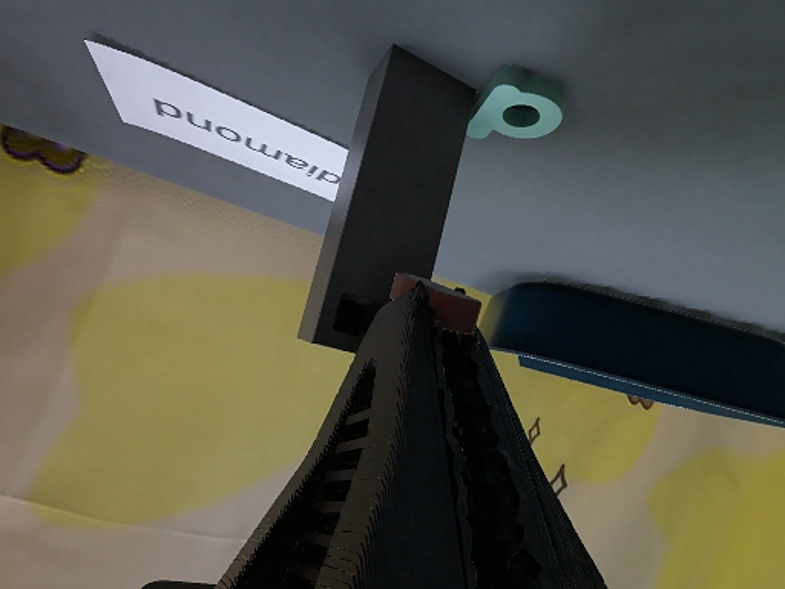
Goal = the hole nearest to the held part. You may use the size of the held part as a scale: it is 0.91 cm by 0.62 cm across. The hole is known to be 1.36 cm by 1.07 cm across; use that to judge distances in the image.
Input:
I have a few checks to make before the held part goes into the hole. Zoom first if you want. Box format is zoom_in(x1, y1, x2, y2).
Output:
zoom_in(310, 160, 570, 420)
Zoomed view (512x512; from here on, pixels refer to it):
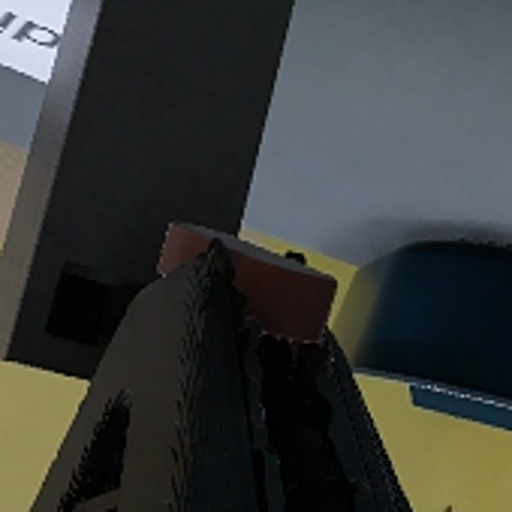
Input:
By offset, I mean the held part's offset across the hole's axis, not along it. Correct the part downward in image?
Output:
Yes
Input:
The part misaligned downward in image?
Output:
No
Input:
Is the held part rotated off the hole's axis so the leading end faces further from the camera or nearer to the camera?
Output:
further
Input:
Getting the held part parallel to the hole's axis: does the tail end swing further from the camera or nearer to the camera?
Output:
further
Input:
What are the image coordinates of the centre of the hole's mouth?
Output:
(99,308)
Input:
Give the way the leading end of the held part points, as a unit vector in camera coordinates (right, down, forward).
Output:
[-0.33, -0.20, 0.92]
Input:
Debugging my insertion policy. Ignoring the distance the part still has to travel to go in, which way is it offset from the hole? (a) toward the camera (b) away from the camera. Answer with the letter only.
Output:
b
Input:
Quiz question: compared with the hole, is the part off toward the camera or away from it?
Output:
Away from it
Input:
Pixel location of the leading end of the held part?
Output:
(187,249)
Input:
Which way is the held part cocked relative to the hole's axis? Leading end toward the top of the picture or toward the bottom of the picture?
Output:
up
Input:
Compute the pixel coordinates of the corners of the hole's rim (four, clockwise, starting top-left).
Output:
(64,258), (151,284), (132,356), (44,333)
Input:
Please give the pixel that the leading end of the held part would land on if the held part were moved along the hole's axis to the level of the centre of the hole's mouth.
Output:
(125,255)
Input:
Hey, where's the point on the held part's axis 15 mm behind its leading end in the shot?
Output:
(239,275)
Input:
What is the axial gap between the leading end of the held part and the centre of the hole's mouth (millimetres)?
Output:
20.9 mm
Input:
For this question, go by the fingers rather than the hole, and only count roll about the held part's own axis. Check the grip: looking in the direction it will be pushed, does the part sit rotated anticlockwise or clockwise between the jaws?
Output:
It sits rotated anticlockwise between the jaws.
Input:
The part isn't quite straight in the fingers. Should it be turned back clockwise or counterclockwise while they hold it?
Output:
It should be turned back clockwise, 7 degrees.
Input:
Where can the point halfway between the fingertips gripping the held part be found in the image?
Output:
(223,286)
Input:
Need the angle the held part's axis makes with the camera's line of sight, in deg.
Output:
24°
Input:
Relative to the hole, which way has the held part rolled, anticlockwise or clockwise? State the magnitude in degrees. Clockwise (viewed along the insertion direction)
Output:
anticlockwise, 4°
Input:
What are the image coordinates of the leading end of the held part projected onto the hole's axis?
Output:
(157,312)
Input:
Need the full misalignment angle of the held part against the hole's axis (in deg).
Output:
13°
